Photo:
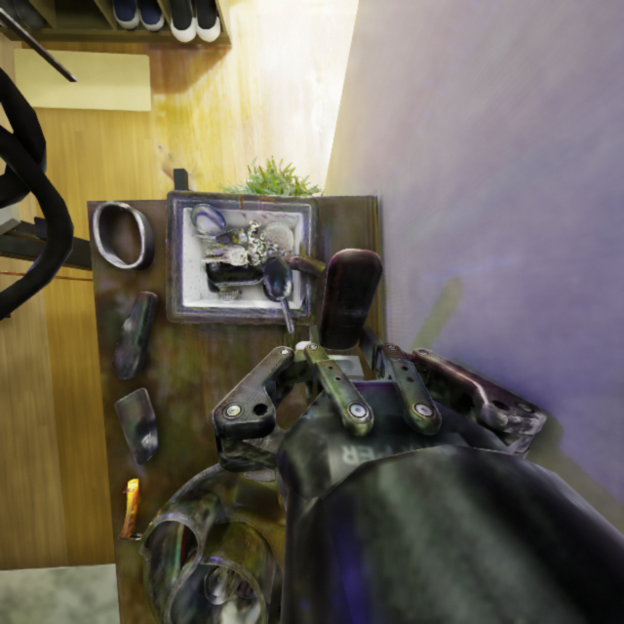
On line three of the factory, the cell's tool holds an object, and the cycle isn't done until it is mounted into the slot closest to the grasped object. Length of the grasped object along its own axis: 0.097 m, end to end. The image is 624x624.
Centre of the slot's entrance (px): (336, 364)
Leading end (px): (336, 347)
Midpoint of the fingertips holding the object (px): (338, 335)
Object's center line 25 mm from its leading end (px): (340, 329)
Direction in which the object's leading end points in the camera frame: [-0.06, 0.73, 0.68]
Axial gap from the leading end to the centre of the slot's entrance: 28.5 mm
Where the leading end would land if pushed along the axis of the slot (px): (332, 366)
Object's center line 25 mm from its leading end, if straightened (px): (339, 326)
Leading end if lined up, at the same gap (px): (339, 345)
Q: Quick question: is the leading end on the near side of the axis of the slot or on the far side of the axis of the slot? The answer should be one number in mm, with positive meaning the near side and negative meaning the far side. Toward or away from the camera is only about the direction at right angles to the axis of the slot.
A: +3.3
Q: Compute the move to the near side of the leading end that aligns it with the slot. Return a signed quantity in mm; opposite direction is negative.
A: -3.3
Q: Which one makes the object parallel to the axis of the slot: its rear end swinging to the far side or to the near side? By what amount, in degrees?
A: 8° to the far side
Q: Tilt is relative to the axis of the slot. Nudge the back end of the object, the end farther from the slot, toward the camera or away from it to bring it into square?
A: Away from it
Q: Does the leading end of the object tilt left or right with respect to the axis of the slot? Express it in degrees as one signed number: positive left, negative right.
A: +2
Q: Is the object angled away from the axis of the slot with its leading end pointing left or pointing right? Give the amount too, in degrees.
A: 2° left
